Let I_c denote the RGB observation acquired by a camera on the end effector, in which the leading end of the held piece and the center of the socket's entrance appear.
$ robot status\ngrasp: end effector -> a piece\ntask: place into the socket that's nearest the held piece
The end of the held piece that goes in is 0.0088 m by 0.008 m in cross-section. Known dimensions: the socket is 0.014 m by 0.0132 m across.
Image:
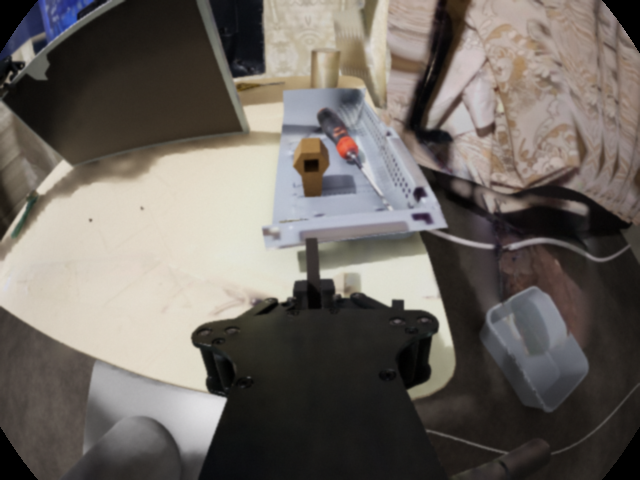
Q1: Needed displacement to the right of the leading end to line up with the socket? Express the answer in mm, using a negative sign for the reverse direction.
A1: 0.3

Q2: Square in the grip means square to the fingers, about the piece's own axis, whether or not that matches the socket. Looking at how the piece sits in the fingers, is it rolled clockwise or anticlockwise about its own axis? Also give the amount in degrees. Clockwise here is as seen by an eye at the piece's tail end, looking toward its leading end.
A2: Unclear from this view: probably between 19° clockwise and 11° anticlockwise. I'd look again from closer, or from another side.

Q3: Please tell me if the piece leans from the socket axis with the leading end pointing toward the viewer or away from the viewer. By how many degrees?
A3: 9° toward

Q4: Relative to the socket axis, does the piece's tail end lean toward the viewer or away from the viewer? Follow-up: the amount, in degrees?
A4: 9° away

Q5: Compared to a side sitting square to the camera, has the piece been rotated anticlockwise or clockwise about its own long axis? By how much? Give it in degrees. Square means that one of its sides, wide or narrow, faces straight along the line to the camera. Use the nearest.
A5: Hard to tell from this view: probably between 6° clockwise and 24° anticlockwise. I'd look again from closer, or from another side.

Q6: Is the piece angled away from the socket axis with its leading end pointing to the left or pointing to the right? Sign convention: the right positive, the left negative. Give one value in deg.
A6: -1

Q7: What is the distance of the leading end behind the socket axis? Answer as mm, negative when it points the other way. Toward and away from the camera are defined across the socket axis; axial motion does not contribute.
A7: 0.4

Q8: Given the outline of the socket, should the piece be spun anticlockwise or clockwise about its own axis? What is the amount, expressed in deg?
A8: Can't tell exactly from this view: probably between 12° clockwise and 18° anticlockwise. I'd look again from closer, or from another side.

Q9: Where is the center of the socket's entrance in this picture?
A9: (311, 165)

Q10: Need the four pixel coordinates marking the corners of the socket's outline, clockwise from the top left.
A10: (303, 159), (318, 159), (318, 171), (304, 172)

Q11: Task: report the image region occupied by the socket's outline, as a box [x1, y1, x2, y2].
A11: [303, 159, 318, 172]

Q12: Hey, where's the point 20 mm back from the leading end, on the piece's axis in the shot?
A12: (312, 268)

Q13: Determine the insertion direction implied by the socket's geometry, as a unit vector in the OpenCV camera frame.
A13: [-0.03, -0.78, 0.63]

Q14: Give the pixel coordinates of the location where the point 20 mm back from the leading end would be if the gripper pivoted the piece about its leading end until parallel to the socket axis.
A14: (312, 266)

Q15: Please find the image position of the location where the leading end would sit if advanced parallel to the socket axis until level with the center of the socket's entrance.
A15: (311, 166)

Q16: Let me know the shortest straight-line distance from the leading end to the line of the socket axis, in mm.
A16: 0.5
